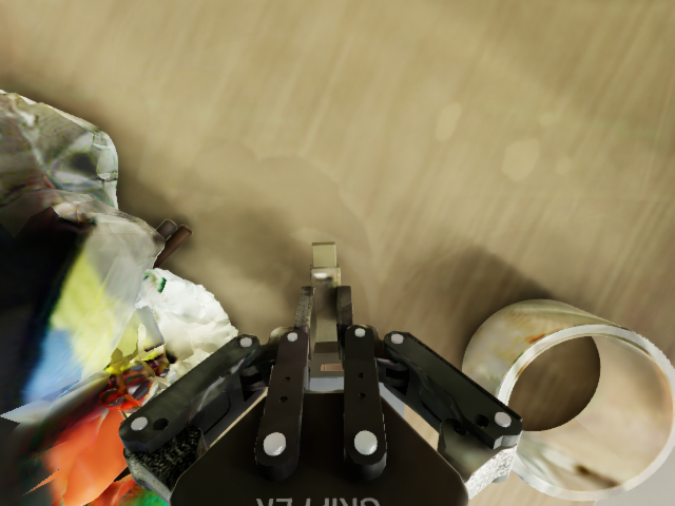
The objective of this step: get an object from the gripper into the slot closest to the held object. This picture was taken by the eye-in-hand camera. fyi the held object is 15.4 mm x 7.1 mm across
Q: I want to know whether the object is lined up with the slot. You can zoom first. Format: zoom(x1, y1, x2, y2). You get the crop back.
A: zoom(250, 250, 400, 400)
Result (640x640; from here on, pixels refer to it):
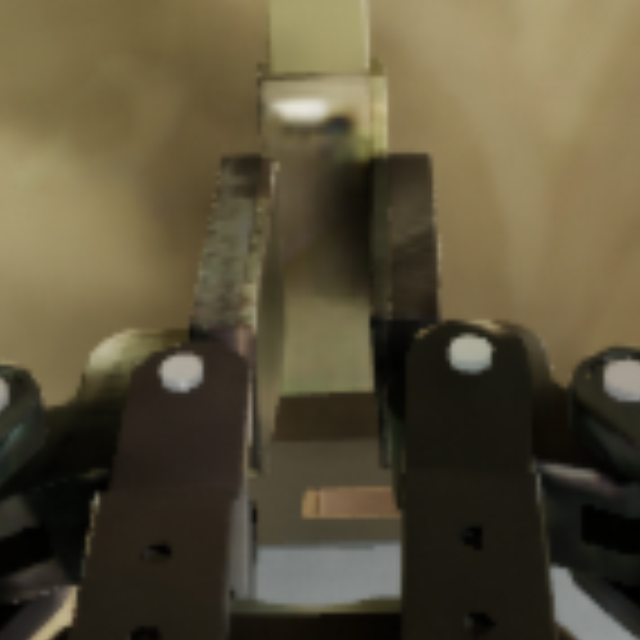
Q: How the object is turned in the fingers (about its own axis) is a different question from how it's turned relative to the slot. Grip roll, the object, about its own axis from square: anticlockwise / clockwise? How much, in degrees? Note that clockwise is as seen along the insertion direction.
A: 3 degrees anticlockwise
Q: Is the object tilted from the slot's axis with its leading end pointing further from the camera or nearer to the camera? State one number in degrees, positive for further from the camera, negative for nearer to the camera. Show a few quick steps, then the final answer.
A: If it were straight, the object would be seen about 71° from end-on
It's seen about 58° from end-on
Its back end leans 71 - 58 = 13° nearer to the camera, so its leading end points further from the camera
Final answer: 13
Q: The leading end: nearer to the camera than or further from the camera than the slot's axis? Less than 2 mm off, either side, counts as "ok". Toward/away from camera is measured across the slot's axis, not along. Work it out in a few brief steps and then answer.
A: Leading end at (334, 381), slot at (377, 501)
Gap along the axis ≈ 14.2 mm
Pushed straight in, it lands at (339, 486)
Its miss has a component of 17.2 px further from the camera
Scale that way ≈ 3.1 px/mm
Offset = 17.2 / 3.1 = 5.5 mm
Final answer: further
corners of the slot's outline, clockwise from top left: (315, 491), (439, 487), (440, 512), (312, 516)
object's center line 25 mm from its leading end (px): (326, 208)
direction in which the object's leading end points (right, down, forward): [0.03, 0.94, 0.33]
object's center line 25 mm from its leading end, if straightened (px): (327, 192)
